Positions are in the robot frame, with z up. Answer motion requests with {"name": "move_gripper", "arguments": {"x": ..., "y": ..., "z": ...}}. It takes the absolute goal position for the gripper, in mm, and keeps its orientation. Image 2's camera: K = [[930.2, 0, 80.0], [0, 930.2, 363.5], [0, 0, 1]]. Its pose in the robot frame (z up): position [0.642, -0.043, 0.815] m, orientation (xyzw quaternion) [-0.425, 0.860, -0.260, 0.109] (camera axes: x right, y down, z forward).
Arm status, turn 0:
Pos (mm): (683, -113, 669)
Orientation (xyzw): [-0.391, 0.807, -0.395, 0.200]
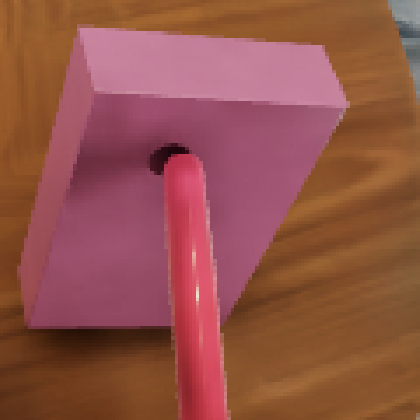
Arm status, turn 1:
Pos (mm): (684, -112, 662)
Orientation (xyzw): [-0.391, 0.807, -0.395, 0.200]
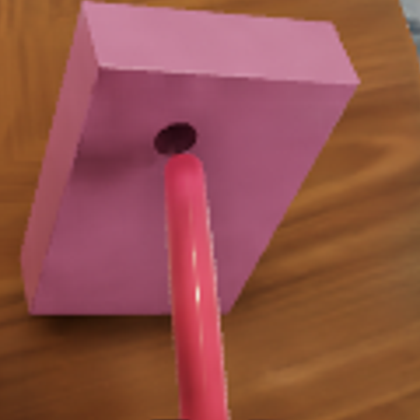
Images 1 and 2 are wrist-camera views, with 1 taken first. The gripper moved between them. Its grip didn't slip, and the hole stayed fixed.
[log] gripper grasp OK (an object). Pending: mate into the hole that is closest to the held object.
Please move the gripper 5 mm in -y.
{"name": "move_gripper", "arguments": {"x": 684, "y": -117, "z": 662}}
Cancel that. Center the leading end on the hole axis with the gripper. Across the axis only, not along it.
{"name": "move_gripper", "arguments": {"x": 684, "y": -112, "z": 662}}
